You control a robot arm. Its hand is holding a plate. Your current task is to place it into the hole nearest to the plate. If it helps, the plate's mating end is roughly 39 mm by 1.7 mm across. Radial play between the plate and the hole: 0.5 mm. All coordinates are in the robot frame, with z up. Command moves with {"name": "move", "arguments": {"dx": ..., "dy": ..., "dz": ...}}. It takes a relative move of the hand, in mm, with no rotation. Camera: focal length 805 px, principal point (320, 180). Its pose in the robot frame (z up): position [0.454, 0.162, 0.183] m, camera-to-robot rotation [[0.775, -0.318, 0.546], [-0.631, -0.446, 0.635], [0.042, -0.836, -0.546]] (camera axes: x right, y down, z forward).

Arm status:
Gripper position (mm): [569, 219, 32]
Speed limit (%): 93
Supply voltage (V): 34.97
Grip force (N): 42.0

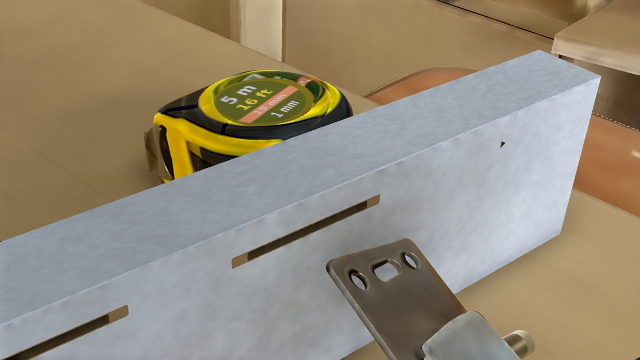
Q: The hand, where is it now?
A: [569, 219, 32]
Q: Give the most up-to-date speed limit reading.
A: 93%
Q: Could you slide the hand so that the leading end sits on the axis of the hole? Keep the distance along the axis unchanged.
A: {"name": "move", "arguments": {"dx": -4, "dy": 0, "dz": -3}}
